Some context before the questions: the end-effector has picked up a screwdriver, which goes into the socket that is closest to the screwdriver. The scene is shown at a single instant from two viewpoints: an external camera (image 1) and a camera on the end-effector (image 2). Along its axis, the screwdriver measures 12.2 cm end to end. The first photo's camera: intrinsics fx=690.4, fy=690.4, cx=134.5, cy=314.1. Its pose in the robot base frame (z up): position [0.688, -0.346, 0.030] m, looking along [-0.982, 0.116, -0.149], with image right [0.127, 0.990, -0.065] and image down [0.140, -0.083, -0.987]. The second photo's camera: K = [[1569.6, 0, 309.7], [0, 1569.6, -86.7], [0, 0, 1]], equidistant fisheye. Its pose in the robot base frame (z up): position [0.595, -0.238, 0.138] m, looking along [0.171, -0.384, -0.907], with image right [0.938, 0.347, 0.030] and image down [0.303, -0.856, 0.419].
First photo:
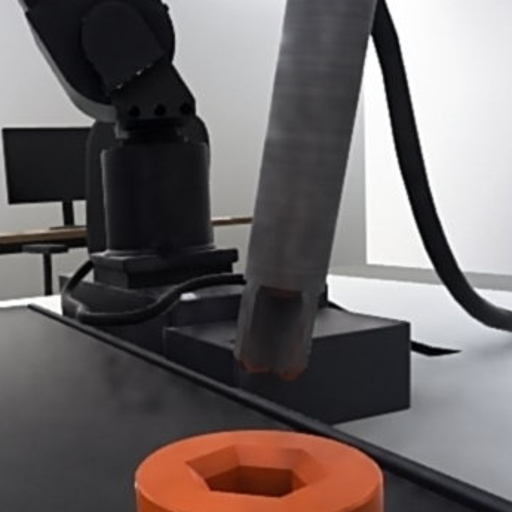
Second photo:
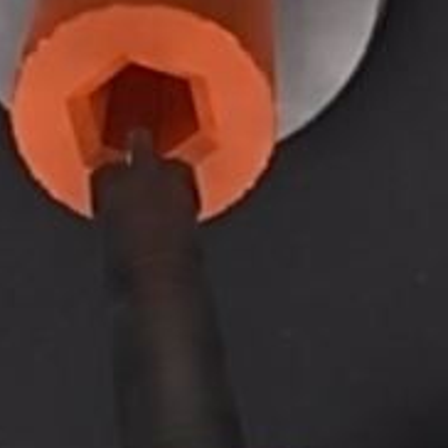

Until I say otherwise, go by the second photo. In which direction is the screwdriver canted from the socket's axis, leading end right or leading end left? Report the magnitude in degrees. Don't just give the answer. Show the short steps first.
Leading end at (140, 167)
30 mm back along its center line: (163, 327)
If it were straight, that would be at (118, 370)
The difference has a component of 39.6 px right
At about 12.36 px/mm, that's 39.6 / 12.36 = 3.2 mm
Its rear end leans asin(3.2 / 30) = 6° that way, so its leading end points left
Answer: Left, 6°
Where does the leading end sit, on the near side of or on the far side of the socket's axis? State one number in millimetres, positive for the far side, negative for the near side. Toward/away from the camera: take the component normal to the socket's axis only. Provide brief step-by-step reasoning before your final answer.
The second photo: leading end at (140, 167), socket at (143, 122)
The first photo: leading end at (269, 369), socket at (255, 468)
Let g be the gap along the axis, d the offset away from the second photo's camera, and s the offset to the right in the second photo
s ≈ 0.3 mm
In the second photo it looks 4.4 mm out along the axis: 0.54 g + 0.84 d = 4.4
In the first photo it looks 11.0 mm out along the axis: 0.93 g - 0.17 d - 0.32 s = 11.0
Solving: g = 11.5 mm, d = -2.2 mm
Answer: -2.2
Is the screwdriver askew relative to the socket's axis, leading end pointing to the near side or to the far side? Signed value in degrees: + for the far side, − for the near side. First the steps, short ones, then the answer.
Leading end at (140, 167)
30 mm back along its center line: (163, 327)
If it were straight, that would be at (118, 370)
The difference has a component of 44.0 px to the near side
At about 9.23 px/mm, that's 44.0 / 9.23 = 4.8 mm
Its rear end leans asin(4.8 / 30) = 9° that way, so its leading end points to the far side
Answer: 9
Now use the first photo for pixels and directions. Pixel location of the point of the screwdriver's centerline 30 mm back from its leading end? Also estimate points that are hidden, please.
(314, 98)
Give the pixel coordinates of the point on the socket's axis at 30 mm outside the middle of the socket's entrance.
(244, 207)
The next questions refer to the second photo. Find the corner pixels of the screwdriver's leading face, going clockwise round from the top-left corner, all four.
(136, 117), (194, 162), (144, 215), (86, 171)
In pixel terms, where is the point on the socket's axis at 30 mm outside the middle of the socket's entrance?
(122, 303)
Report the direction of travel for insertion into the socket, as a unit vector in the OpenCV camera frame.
[-0.03, -0.42, 0.91]
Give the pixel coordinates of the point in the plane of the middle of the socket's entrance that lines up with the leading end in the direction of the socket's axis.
(147, 105)
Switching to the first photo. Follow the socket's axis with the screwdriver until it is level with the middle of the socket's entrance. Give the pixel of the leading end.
(272, 465)
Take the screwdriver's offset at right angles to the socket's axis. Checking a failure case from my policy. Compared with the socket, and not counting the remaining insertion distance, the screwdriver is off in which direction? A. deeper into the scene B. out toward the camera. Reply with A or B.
A
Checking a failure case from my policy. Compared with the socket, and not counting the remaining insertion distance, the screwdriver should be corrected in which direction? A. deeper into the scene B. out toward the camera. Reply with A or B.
B
